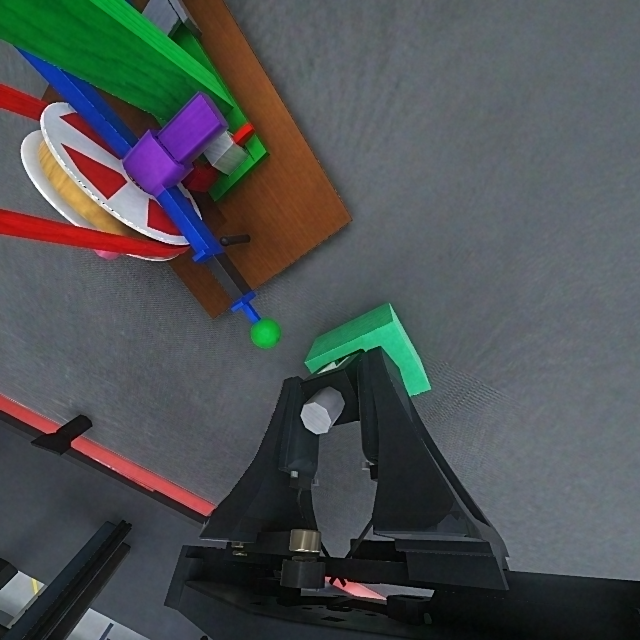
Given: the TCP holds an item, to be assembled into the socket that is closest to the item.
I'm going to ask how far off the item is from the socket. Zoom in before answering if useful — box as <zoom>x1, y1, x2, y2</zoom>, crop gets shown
<zoom>260, 280, 450, 470</zoom>
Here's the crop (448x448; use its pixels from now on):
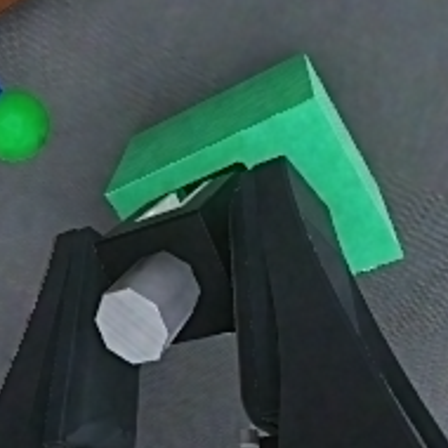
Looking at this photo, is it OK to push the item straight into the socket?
No. Tilt the item's tail end 15° to the right and 10° away from the viewer, pivoting on its leading end. Twist it 2° anticlockwise, as seen from its tail end. Move the item 1.4 mm to the right and 2.3 mm away from the viewer. Then guide it straight in.
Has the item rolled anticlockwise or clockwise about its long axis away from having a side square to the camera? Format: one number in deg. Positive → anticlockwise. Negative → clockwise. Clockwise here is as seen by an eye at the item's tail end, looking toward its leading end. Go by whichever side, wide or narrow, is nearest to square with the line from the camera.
-28
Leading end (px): (211,232)
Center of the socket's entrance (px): (218,220)
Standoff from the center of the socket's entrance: 9.4 mm
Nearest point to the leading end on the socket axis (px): (216,241)
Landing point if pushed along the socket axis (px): (214,212)
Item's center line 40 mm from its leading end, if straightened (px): (195,353)
